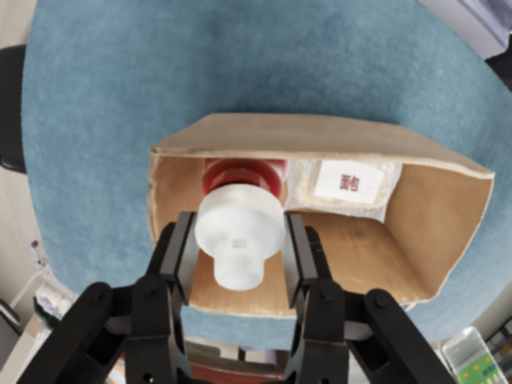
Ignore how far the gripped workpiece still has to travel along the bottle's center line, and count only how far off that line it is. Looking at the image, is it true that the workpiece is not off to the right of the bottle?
No

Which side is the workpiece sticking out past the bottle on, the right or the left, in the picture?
right

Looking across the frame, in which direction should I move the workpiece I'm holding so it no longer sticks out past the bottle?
To the left.

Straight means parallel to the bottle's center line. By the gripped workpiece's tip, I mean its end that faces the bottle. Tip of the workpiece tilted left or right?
Left

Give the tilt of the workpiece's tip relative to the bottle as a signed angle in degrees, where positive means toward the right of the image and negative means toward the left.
-4.3°

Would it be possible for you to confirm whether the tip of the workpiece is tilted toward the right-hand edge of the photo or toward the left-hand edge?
It is tilted toward the left-hand edge.

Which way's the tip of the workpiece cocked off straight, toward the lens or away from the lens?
Toward

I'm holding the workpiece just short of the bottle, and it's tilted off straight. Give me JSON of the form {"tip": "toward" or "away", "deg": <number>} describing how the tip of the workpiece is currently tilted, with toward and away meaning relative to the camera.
{"tip": "toward", "deg": 13.5}
